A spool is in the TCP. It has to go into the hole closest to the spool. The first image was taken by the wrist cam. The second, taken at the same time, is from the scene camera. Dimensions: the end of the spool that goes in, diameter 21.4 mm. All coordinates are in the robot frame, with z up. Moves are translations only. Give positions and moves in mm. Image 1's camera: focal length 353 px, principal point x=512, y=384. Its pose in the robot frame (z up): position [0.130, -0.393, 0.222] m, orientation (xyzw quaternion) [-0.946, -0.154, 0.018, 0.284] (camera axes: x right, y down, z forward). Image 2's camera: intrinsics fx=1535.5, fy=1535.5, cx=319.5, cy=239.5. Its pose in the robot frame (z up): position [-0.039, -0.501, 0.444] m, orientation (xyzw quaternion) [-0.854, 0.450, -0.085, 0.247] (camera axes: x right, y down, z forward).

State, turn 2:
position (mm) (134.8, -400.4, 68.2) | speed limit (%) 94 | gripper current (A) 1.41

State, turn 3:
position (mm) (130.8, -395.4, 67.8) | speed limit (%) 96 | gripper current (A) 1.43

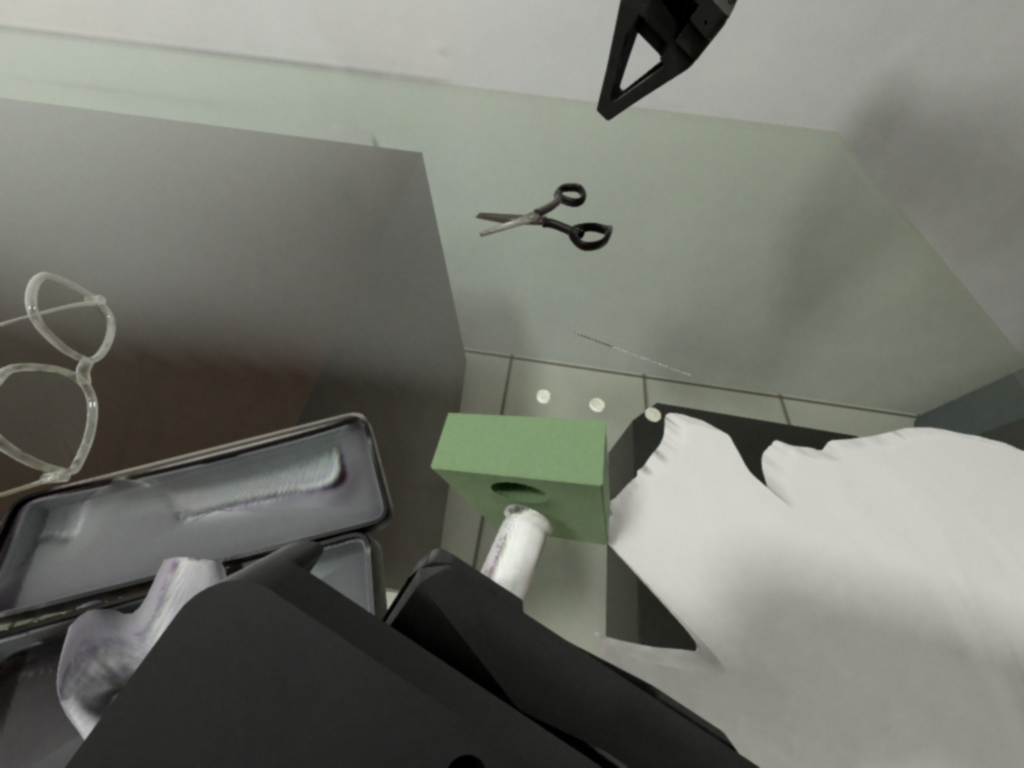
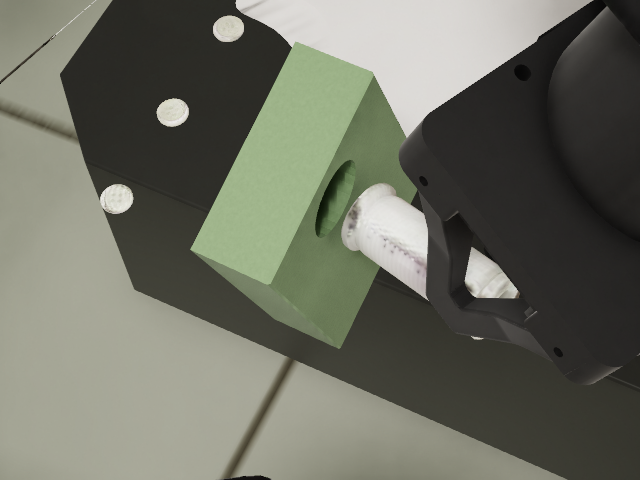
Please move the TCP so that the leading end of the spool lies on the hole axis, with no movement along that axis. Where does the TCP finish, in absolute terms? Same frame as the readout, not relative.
(124.4, -396.2, 81.9)

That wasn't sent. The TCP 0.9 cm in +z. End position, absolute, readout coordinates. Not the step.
(130.8, -395.4, 76.8)
